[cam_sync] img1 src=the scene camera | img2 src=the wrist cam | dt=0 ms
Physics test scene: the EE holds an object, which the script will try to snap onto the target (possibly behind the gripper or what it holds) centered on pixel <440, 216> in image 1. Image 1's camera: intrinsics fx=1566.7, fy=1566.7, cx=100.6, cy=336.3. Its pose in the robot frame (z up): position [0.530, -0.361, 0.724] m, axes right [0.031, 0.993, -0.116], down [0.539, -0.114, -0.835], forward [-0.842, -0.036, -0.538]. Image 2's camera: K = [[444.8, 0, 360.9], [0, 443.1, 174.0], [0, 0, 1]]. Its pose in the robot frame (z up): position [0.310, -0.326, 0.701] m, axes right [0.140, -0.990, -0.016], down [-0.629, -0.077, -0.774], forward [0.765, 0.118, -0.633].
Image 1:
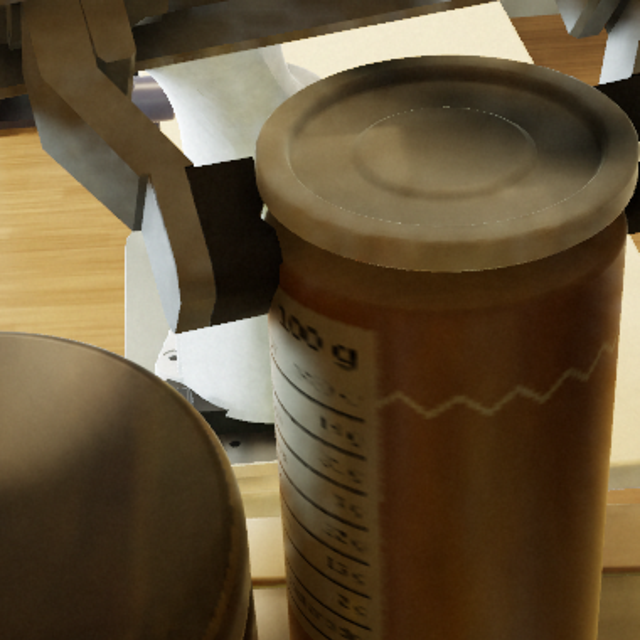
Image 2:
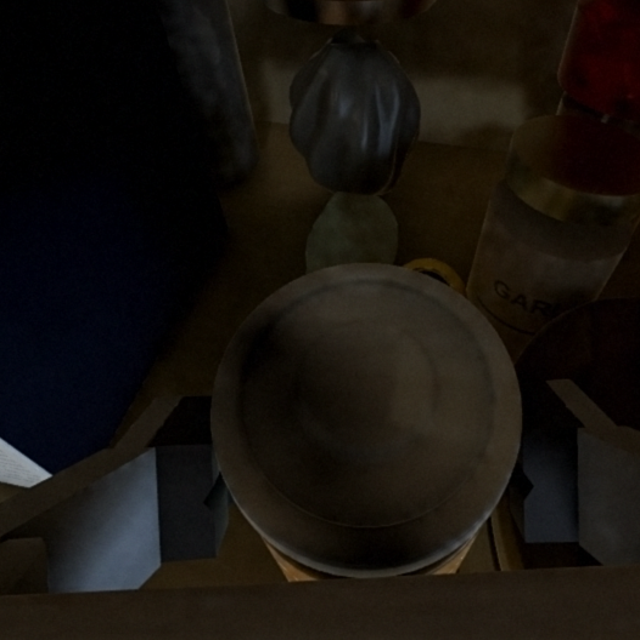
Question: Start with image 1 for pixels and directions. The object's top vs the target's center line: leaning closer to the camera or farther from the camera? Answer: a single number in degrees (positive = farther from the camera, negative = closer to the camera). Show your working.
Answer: If it were straight, the object would be seen about 63° from end-on
It's seen about 59° from end-on
Its top leans 63 - 59 = 4° closer to the camera, so its leading end points farther from the camera
Final answer: -4
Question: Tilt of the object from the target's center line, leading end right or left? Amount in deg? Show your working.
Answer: Leading end at (442, 168)
10 mm back along its center line: (443, 101)
If it were straight, that would be at (442, 99)
The difference has a component of 1.5 px right
At about 7.95 px/mm, that's 1.5 / 7.95 = 0.2 mm
Its top leans asin(0.2 / 10) = 1° that way, so its leading end points left
Final answer: Left, 1°
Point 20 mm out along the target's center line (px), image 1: (440, 80)
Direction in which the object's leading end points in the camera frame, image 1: [0.11, 0.80, 0.59]
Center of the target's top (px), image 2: (367, 407)
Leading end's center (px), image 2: (365, 387)
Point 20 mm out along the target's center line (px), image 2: (366, 349)
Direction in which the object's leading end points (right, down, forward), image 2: [0.01, 0.81, 0.58]
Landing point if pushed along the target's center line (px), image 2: (366, 406)
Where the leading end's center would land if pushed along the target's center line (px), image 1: (441, 217)
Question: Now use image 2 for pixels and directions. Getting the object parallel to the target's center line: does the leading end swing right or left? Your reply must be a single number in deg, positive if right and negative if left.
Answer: 0
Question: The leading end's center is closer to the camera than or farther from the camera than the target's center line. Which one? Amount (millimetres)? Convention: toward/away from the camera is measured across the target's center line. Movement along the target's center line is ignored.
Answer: Farther, 0.2 mm
